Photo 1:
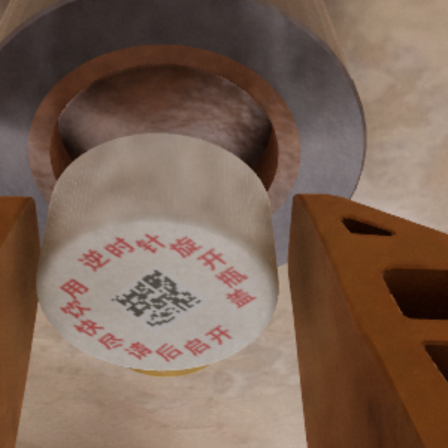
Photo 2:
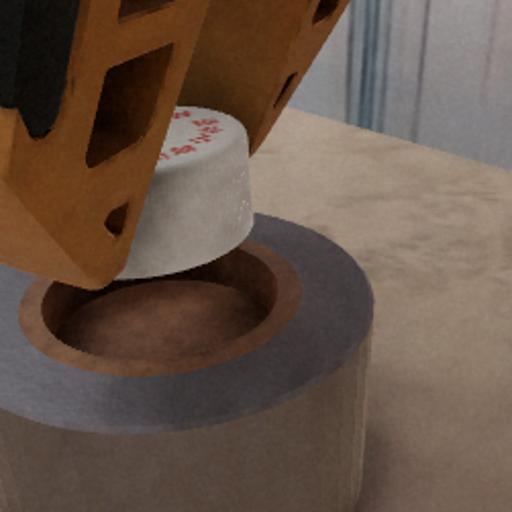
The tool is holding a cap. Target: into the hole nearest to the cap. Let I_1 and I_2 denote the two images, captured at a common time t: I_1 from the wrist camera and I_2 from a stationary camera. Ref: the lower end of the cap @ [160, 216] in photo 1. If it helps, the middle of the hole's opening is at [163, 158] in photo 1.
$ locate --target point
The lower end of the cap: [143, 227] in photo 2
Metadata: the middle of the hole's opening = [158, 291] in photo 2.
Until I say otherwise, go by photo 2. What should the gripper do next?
It's lined up and straight, so guide it straight in.
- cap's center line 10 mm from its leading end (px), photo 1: [157, 280]
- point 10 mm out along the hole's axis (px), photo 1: [162, 210]
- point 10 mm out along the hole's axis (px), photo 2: [151, 228]
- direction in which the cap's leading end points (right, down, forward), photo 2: [0.11, 0.85, 0.51]
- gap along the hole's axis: 9.7 mm
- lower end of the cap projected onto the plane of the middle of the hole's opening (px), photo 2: [150, 288]
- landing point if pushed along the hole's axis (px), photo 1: [161, 166]
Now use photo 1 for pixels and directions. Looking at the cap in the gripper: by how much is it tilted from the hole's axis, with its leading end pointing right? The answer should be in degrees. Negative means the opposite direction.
0
